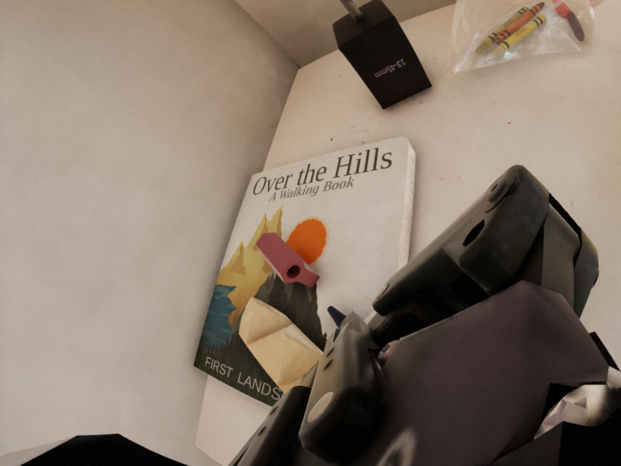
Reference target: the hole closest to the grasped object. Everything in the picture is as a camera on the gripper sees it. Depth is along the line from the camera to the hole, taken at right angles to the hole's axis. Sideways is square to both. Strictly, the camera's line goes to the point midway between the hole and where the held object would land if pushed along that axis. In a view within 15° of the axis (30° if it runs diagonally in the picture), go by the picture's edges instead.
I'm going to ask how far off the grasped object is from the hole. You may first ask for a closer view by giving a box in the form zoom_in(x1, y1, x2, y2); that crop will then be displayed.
zoom_in(250, 250, 350, 350)
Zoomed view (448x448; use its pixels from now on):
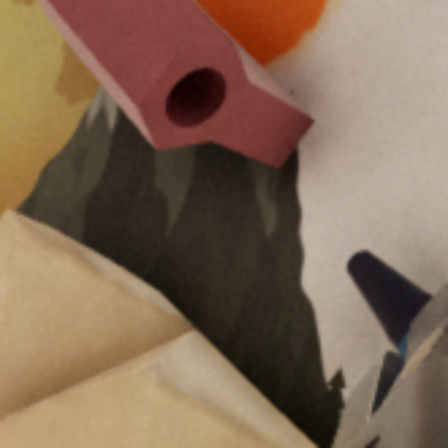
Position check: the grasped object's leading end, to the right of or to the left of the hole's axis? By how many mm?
Right, 0.7 mm
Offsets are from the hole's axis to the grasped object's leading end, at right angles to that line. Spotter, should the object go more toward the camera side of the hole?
Yes
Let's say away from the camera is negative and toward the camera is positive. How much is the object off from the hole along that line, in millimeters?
-7.9 mm
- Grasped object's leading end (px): (356, 259)
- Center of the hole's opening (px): (196, 98)
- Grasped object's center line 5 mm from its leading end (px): (382, 287)
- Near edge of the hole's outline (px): (179, 79)
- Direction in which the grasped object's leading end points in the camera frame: [-0.56, -0.49, 0.67]
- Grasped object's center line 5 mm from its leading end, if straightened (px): (381, 285)
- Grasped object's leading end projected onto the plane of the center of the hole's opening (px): (229, 125)
